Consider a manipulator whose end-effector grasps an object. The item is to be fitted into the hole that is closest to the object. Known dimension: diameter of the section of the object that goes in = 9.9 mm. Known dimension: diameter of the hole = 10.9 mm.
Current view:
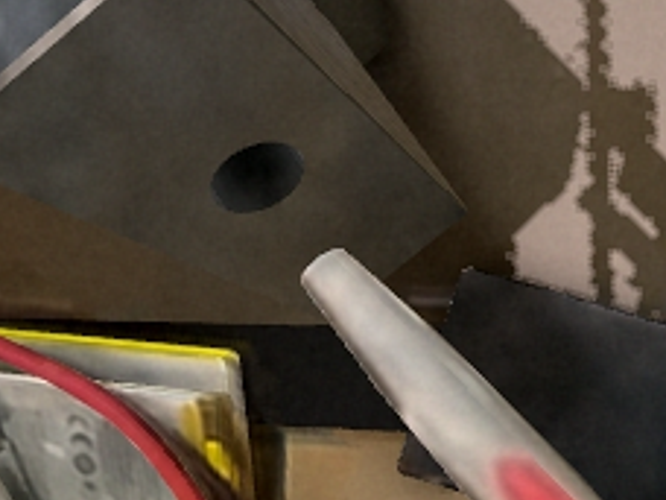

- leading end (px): (323, 267)
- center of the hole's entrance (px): (258, 178)
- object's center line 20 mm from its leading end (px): (443, 400)
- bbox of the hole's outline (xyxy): [210, 142, 304, 212]
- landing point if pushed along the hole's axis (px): (261, 176)
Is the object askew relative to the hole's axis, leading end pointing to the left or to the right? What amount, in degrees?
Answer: 8° left
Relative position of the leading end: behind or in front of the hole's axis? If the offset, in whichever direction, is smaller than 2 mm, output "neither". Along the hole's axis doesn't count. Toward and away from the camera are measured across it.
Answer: neither
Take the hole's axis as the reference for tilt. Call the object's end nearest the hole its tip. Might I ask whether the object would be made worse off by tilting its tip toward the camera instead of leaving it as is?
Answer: Yes
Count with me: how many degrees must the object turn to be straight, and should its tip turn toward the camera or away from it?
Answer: 10 degrees, away from the camera.
